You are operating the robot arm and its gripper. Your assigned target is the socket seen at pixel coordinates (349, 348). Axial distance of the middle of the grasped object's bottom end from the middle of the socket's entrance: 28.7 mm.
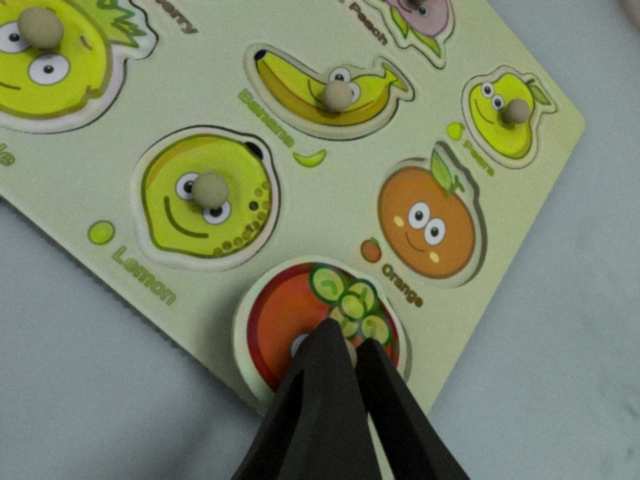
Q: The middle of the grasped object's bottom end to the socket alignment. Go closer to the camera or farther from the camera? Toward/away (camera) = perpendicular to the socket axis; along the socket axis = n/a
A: Farther
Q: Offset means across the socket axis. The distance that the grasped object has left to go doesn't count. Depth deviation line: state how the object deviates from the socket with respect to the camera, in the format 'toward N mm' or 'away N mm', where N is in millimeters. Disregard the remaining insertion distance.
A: toward 24.6 mm
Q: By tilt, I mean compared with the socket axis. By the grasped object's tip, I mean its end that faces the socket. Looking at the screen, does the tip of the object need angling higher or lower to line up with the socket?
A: Lower
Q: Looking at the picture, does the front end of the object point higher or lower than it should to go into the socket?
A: higher
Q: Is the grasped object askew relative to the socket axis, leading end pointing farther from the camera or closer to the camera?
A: Farther
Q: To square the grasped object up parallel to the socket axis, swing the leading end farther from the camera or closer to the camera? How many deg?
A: Closer, 3°
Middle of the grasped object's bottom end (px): (321, 341)
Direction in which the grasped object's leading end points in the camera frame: [-0.36, 0.08, 0.93]
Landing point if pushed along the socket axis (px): (286, 342)
